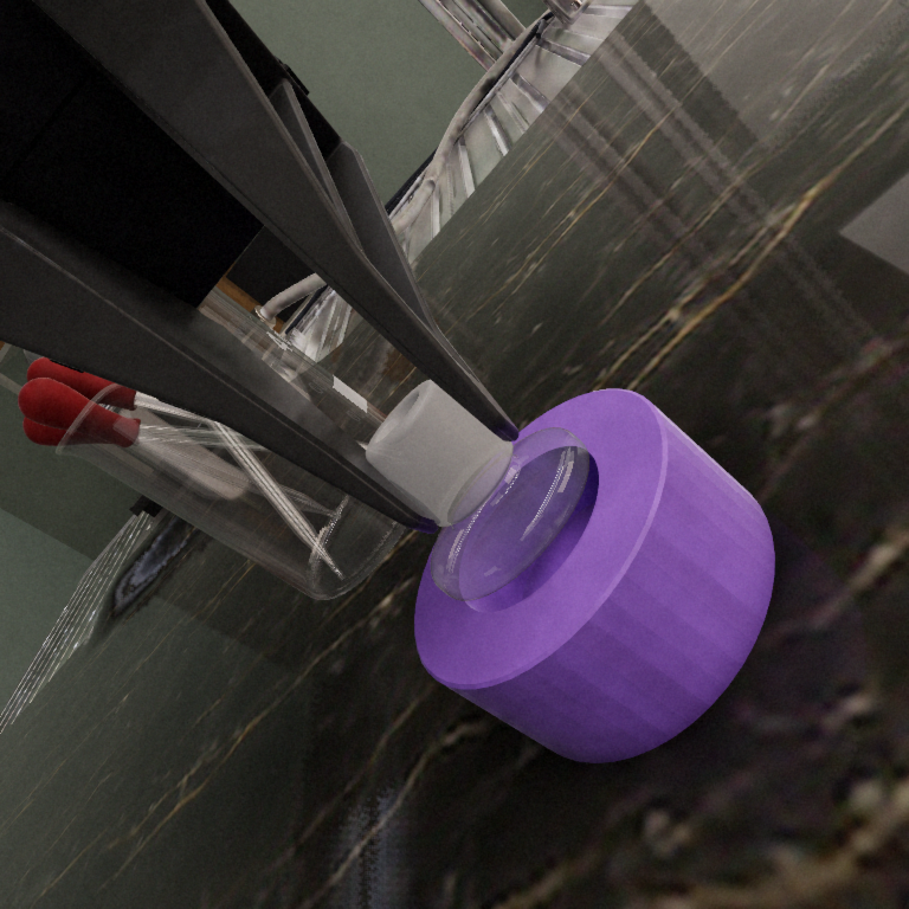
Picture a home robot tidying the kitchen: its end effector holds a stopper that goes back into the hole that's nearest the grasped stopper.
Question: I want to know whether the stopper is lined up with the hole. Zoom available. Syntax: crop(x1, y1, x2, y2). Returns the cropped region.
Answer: crop(290, 340, 660, 710)
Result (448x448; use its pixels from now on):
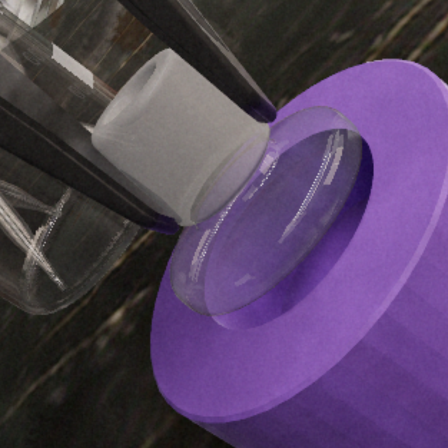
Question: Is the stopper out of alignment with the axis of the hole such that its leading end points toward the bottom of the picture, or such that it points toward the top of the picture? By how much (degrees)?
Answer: Down, 4°
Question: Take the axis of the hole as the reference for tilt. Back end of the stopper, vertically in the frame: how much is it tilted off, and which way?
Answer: 4°, up
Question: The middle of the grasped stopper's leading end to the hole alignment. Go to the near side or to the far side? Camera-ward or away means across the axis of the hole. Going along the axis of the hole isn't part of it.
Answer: Far side
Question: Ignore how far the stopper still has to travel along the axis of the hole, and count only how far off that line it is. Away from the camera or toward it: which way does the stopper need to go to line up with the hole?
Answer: away
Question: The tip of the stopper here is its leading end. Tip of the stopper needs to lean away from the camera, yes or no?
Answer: Yes
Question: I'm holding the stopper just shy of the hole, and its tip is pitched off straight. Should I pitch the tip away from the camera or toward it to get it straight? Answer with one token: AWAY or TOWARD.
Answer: AWAY
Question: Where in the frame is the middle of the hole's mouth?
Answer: [283, 224]
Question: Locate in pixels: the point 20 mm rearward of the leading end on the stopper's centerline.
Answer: [182, 138]
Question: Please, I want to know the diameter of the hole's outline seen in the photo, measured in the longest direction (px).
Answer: 235 px
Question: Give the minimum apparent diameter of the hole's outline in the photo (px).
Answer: 116 px
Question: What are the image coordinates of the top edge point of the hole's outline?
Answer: [353, 131]
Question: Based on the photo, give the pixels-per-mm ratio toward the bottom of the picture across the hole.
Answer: 6.1
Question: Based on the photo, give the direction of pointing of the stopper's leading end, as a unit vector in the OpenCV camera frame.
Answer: [0.73, 0.63, 0.25]
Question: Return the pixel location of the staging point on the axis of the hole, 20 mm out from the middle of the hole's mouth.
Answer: [193, 157]
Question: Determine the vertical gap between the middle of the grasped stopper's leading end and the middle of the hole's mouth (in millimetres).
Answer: 5.2 mm
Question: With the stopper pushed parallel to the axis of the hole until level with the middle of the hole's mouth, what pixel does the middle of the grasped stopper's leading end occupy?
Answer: [299, 237]
